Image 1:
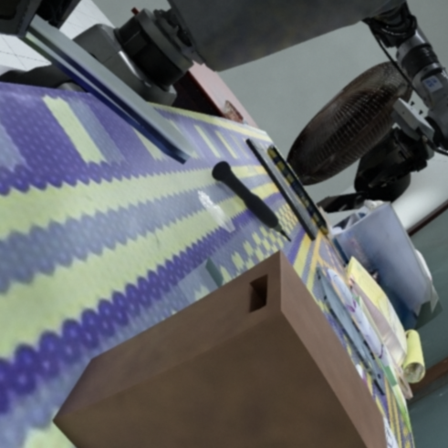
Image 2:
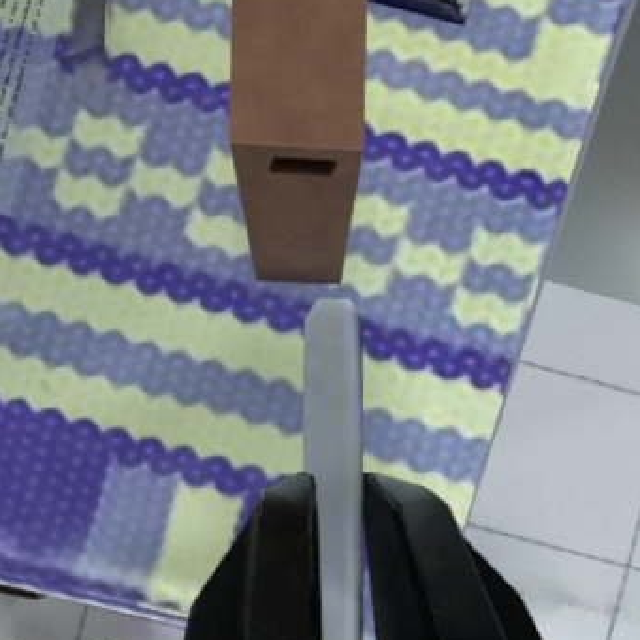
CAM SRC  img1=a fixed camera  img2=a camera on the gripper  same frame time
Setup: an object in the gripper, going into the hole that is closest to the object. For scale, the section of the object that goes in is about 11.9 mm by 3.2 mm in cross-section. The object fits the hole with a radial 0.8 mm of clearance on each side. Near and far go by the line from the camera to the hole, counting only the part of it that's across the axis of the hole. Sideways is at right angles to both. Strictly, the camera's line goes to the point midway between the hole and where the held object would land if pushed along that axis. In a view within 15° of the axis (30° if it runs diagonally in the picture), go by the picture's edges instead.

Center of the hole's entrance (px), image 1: (257, 293)
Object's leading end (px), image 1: (189, 156)
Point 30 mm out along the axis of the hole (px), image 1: (161, 168)
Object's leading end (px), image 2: (333, 299)
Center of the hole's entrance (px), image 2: (302, 166)
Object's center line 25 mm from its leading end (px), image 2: (332, 435)
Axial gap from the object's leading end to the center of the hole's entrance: 29 mm
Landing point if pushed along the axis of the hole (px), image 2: (336, 143)
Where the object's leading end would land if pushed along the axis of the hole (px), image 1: (288, 290)

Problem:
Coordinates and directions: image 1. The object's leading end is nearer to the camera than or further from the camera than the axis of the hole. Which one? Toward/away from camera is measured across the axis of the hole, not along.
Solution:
Nearer

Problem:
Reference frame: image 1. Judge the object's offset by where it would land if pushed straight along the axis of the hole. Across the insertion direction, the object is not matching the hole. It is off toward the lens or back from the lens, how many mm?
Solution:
Toward the lens, 8 mm.

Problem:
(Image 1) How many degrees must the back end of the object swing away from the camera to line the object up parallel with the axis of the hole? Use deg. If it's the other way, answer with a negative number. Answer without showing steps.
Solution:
-1

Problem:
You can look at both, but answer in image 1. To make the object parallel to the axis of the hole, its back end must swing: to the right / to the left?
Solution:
Right

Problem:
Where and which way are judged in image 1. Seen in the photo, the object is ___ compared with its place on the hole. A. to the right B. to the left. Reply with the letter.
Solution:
A

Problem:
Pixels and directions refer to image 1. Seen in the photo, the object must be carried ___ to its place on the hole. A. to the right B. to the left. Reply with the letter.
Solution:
B

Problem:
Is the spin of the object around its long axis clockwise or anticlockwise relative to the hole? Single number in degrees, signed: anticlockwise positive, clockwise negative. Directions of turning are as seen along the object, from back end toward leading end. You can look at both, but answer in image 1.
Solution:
2

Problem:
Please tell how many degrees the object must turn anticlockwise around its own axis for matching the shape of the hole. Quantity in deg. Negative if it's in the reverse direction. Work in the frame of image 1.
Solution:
-2
